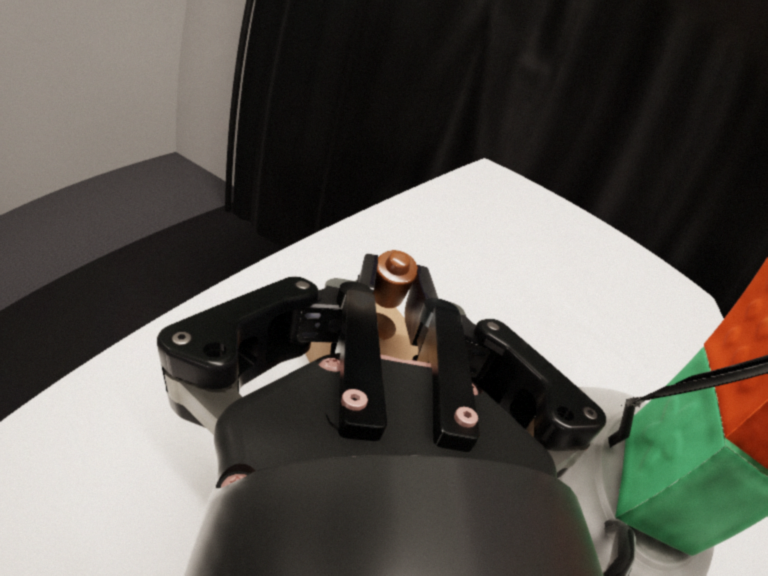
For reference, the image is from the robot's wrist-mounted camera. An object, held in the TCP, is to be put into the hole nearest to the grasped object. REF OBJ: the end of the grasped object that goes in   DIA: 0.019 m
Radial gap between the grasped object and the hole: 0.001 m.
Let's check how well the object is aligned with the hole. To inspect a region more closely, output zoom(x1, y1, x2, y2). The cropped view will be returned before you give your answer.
zoom(310, 210, 450, 350)
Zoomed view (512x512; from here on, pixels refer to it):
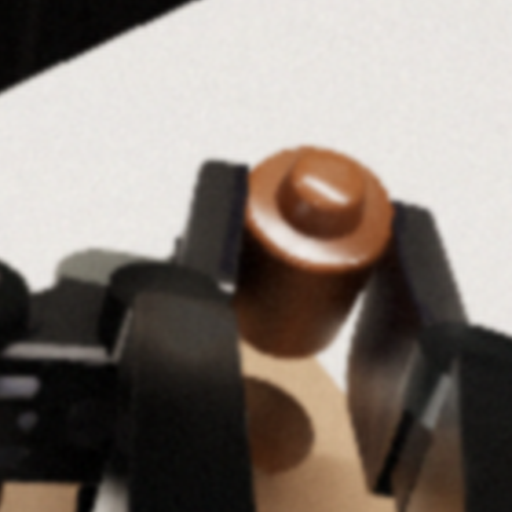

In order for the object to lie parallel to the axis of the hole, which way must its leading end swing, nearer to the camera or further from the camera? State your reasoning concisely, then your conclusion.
If it were straight, the object would be seen about 52° from end-on
It's seen about 34° from end-on
Its upper end leans 52 - 34 = 18° nearer to the camera, so its leading end points further from the camera
=> Nearer
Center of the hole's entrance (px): (246, 422)
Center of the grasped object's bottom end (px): (284, 308)
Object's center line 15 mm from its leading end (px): (305, 247)
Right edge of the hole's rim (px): (313, 445)
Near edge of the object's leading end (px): (267, 357)
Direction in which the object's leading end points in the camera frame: [-0.17, 0.55, 0.82]
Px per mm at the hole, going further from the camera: 4.6
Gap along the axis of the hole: 23.0 mm
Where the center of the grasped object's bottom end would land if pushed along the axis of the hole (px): (245, 422)
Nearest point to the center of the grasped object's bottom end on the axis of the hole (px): (285, 308)
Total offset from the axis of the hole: 0.1 mm
